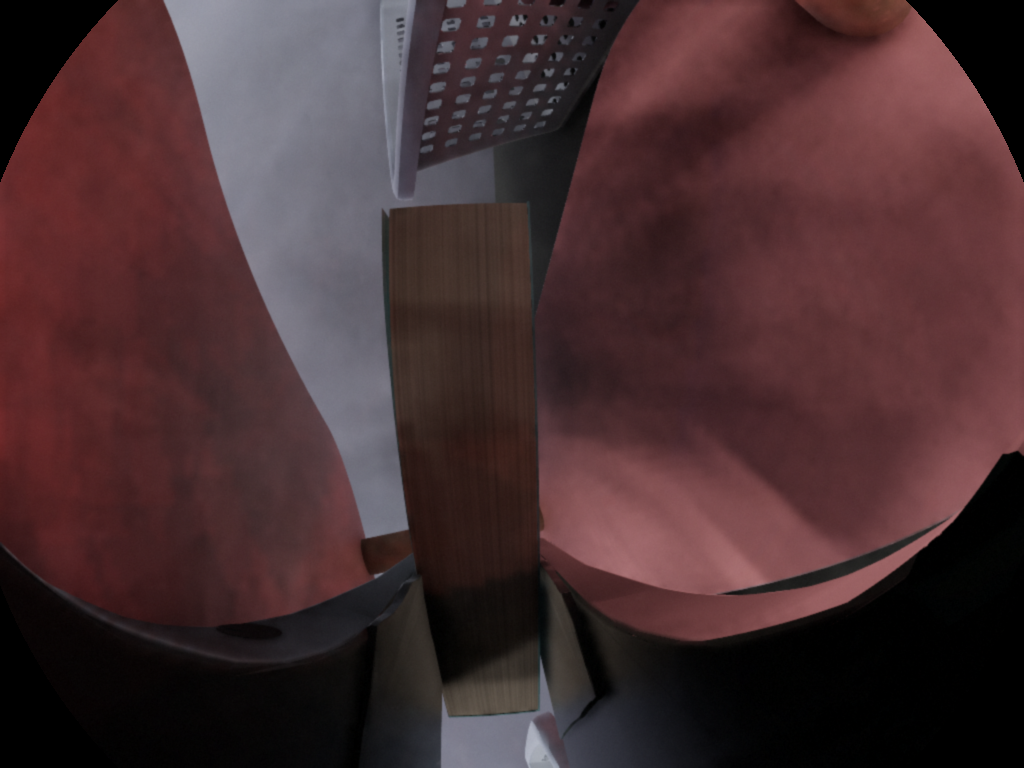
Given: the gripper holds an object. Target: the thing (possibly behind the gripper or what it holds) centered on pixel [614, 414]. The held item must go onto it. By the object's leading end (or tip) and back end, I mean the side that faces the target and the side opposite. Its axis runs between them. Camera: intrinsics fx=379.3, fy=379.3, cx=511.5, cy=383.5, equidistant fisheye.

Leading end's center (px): (500, 422)
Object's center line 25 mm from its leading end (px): (445, 425)
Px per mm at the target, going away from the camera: 1.1
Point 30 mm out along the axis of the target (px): (556, 430)
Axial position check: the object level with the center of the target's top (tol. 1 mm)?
No
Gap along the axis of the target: 49.8 mm
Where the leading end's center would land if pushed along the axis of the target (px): (595, 399)
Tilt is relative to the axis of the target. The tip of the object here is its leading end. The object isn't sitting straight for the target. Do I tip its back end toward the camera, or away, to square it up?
Toward
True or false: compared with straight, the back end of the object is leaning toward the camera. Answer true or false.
false
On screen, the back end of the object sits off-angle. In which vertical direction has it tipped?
Up
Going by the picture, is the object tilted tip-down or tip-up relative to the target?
tip-down
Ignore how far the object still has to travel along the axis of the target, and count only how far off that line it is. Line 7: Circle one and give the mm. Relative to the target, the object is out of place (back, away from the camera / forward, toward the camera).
Back, away from the camera, 14.2 mm
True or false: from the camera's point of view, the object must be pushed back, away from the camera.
False
